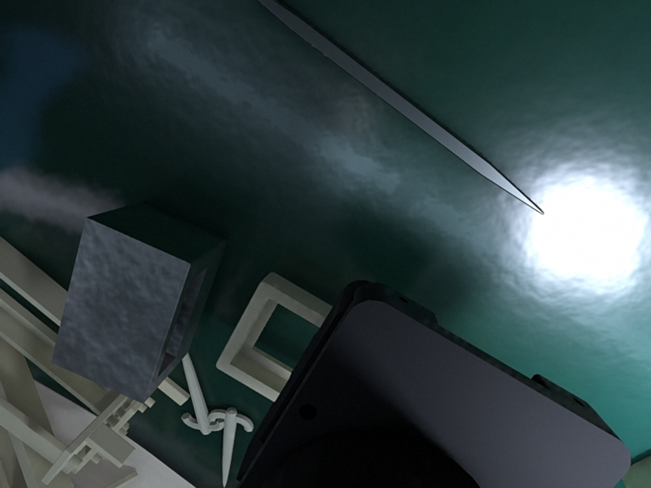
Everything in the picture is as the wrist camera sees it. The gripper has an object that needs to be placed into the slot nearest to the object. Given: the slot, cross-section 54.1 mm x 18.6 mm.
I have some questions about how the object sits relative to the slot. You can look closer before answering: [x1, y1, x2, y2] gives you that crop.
[110, 170, 350, 410]
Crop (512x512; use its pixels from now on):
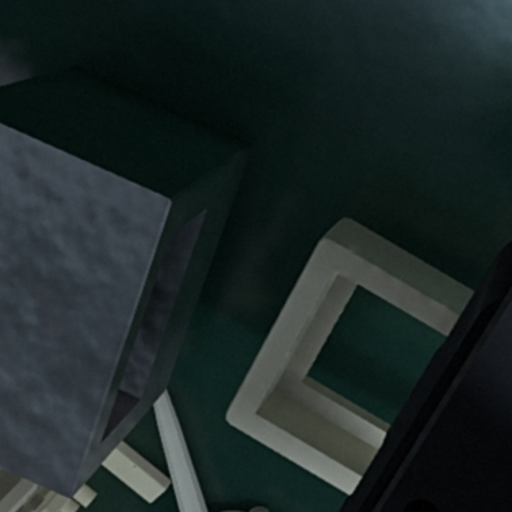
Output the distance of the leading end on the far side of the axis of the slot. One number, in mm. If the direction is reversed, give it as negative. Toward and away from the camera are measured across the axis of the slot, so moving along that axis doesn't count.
4
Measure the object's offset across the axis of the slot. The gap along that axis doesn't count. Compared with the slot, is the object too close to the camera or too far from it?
Too far
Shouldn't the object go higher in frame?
No
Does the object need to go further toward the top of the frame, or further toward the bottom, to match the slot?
Further toward the bottom
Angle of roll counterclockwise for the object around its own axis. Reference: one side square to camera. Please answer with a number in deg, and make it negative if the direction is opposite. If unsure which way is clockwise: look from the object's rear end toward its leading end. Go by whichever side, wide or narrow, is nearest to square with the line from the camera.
28.8
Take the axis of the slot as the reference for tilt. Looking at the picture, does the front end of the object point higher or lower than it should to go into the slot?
higher
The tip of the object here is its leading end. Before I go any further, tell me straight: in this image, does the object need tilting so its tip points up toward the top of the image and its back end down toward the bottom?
No
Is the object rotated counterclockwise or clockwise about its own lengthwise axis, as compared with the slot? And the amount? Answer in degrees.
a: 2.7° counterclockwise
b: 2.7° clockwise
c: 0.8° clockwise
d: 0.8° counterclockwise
b
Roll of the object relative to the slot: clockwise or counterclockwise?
Clockwise
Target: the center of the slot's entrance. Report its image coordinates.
[154, 325]
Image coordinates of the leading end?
[283, 316]
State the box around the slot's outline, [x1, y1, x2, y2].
[99, 207, 208, 444]
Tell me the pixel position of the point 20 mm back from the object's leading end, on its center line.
[357, 359]
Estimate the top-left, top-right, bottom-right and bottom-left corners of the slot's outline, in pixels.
[170, 235], [208, 207], [140, 400], [99, 444]
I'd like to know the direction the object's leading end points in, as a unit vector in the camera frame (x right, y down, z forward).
[-0.86, -0.50, 0.02]
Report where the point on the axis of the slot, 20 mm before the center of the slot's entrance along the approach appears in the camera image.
[236, 361]
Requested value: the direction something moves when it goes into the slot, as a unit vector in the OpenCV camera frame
[-0.91, -0.40, 0.01]
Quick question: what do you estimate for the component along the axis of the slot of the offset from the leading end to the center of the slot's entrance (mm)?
24
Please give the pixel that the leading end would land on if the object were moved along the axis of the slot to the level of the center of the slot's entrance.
[186, 273]
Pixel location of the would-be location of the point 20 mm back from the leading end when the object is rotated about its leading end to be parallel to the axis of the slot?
[361, 351]
